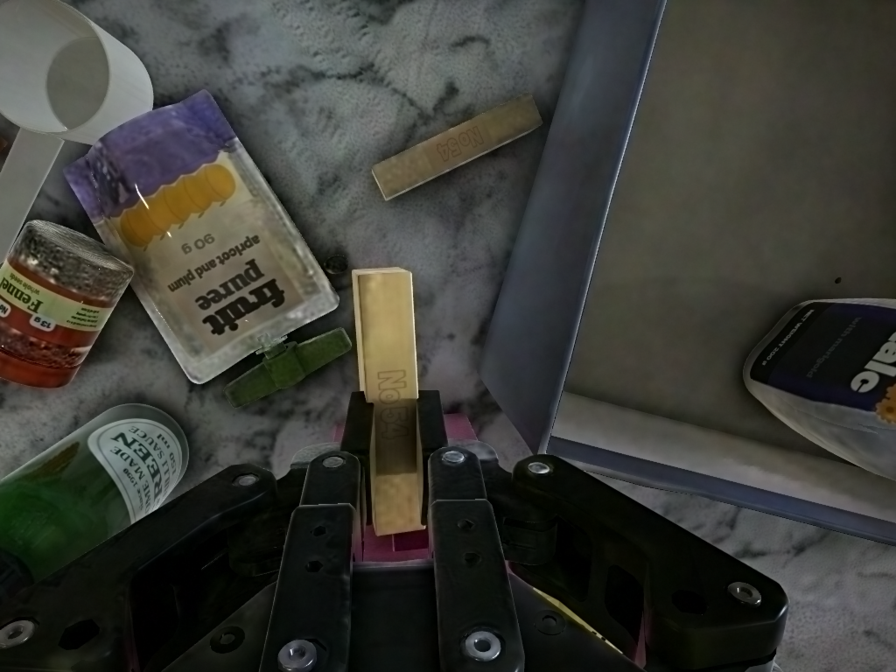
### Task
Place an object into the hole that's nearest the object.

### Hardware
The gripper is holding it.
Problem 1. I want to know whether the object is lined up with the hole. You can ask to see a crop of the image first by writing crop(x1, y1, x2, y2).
crop(140, 160, 590, 610)
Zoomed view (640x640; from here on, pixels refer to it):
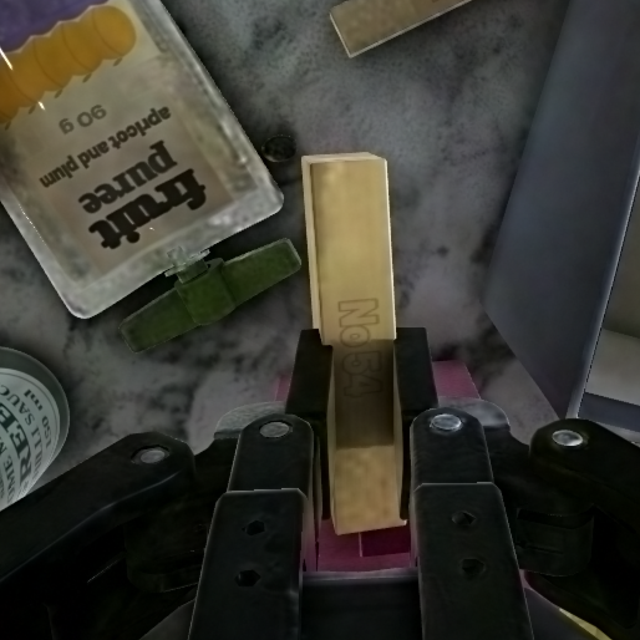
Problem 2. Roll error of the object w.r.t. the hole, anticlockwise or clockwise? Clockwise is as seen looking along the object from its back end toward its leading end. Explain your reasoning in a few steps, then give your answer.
Across its leading end, its midline runs from x=329, y=509 to x=396, y=499
Matched to the hole, that would run from x=329, y=507 to x=397, y=501
So it's rolled about 6° anticlockwise
So: anticlockwise
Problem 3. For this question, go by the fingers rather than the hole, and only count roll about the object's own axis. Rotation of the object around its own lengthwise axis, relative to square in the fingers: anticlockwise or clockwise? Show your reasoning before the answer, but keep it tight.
Across its leading end, its midline runs from x=329, y=509 to x=396, y=499
Square in the fingers, that would run from x=329, y=507 to x=397, y=501
So it's rolled about 8° anticlockwise
So: anticlockwise
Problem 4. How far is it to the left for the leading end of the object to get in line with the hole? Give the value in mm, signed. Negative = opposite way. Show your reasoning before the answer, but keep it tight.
Leading end at x=363, y=504, hole at x=401, y=519
Gap along the axis ≈ 5.6 mm
Pushed straight in, it lands at x=365, y=528
Its miss has a component of 36.8 px to the left
Scale that way ≈ 4.56 px/mm
Offset = 36.8 / 4.56 = 8.1 mm
So: -8.1
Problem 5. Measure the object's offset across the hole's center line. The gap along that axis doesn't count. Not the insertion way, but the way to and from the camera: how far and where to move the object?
2.5 mm farther from the camera
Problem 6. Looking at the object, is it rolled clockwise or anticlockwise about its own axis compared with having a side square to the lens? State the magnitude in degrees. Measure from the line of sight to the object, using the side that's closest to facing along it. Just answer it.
6 degrees anticlockwise
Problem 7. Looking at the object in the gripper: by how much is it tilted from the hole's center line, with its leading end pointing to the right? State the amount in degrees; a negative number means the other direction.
-1
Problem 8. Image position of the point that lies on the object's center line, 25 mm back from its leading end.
x=356, y=394
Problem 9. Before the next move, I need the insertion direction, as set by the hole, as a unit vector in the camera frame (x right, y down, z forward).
[0.06, 0.98, 0.17]
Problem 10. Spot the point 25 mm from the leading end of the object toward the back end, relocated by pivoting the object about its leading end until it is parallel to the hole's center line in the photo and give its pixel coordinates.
x=355, y=394
